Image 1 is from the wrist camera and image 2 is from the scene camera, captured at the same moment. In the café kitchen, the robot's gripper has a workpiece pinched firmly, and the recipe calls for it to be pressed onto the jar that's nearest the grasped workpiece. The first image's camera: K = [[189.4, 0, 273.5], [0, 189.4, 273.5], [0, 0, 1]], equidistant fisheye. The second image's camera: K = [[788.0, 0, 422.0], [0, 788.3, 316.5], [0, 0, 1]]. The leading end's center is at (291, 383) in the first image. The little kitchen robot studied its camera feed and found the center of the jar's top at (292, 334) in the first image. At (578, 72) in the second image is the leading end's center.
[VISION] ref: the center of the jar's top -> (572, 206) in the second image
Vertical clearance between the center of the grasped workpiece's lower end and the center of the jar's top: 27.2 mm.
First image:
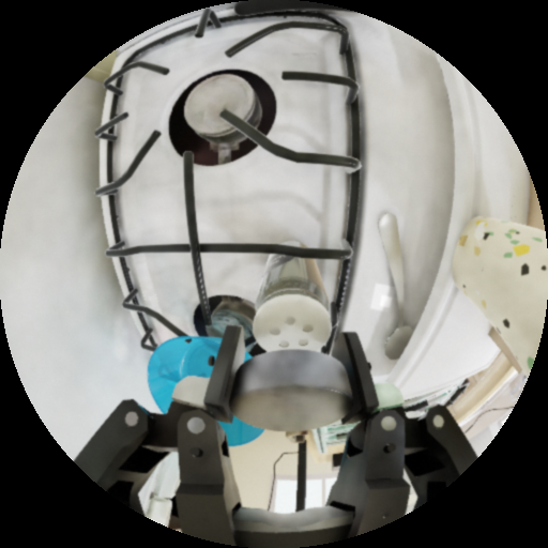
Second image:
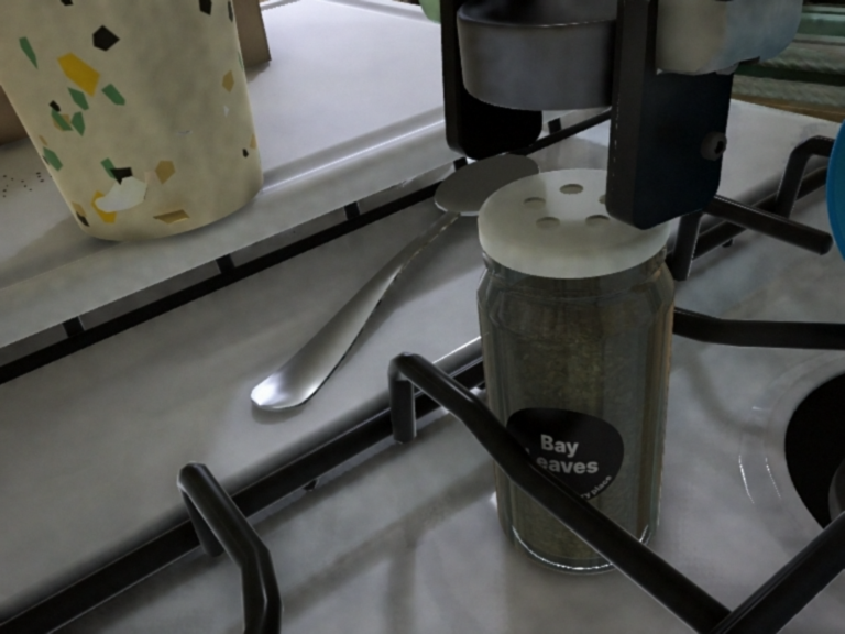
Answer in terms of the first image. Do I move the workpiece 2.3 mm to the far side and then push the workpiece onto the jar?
No. That move goes the wrong way. Shift the workpiece 2.3 mm to the near side. Then guide it straight on.
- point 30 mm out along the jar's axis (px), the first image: (291, 386)
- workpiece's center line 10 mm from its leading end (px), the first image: (291, 405)
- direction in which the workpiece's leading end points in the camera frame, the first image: [0.05, -0.42, 0.90]
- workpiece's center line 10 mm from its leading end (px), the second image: (577, 17)
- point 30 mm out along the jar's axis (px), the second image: (568, 60)
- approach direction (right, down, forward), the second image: [0.12, 0.82, 0.55]
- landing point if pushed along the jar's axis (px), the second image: (580, 202)
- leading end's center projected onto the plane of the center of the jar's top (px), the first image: (291, 337)

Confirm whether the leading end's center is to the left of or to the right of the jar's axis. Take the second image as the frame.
right

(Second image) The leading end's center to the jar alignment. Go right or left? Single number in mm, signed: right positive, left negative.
-1.8

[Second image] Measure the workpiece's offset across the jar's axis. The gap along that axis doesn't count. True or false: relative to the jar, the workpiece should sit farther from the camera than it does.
False

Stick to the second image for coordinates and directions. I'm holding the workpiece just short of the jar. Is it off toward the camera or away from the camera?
It's off away from the camera.
